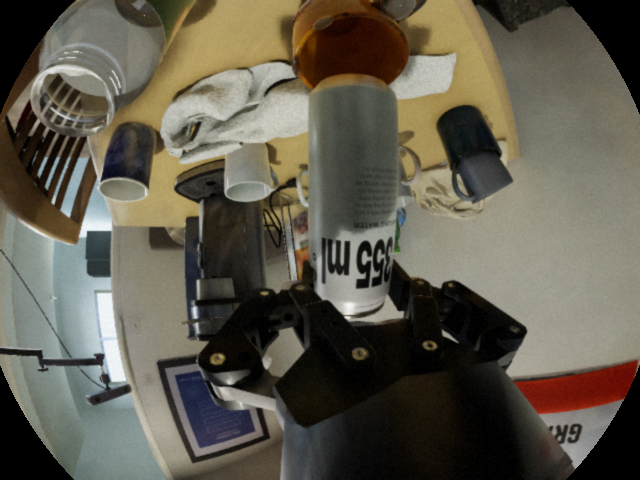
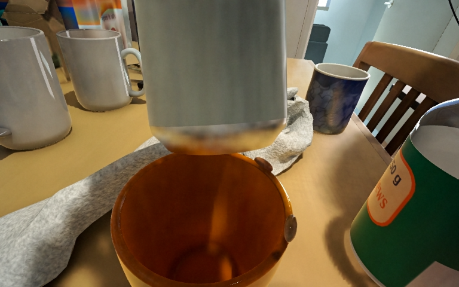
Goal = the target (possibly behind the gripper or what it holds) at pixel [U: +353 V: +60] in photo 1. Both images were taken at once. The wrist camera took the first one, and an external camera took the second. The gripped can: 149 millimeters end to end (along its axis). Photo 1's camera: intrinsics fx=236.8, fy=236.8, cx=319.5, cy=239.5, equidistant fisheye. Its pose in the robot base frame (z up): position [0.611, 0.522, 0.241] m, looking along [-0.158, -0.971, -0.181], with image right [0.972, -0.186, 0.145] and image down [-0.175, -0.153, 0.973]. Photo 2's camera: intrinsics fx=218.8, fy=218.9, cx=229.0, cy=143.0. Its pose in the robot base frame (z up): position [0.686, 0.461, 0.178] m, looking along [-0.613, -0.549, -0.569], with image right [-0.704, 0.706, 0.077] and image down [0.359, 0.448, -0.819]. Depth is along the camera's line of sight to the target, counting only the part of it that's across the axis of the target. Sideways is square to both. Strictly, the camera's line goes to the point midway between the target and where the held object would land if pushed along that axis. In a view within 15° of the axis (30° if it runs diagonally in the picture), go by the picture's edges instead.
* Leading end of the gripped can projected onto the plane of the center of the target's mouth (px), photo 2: [217, 189]
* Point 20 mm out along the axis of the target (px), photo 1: [360, 77]
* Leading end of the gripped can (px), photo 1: [352, 86]
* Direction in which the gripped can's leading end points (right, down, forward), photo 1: [0.00, -0.97, -0.25]
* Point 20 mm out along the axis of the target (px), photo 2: [207, 167]
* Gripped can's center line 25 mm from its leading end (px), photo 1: [353, 121]
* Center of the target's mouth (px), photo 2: [206, 197]
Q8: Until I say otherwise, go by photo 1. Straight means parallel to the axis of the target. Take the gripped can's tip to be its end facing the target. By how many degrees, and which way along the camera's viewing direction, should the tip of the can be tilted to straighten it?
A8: 21° away from the camera
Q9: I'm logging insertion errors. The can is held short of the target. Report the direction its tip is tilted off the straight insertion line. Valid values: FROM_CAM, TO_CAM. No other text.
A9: TO_CAM
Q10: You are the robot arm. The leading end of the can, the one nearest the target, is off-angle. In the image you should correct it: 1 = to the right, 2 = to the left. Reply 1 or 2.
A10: 2
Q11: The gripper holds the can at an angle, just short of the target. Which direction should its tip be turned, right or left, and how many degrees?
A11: Left, 16 degrees
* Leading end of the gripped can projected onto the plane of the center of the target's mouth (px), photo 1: [343, 62]
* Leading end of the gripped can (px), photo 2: [220, 144]
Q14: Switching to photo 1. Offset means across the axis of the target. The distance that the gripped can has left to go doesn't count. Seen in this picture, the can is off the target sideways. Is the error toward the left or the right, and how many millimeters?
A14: Toward the left, 7.5 mm
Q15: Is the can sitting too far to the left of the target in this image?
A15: Yes
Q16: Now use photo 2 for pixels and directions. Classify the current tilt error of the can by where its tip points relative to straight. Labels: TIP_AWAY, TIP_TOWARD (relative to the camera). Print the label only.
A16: TIP_TOWARD
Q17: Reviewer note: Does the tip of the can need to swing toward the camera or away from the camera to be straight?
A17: The tip needs to swing 26° away from the camera.
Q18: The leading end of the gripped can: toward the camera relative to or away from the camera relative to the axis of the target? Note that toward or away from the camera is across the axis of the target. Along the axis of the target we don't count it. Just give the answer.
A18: Away
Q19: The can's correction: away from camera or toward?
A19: Toward the camera.
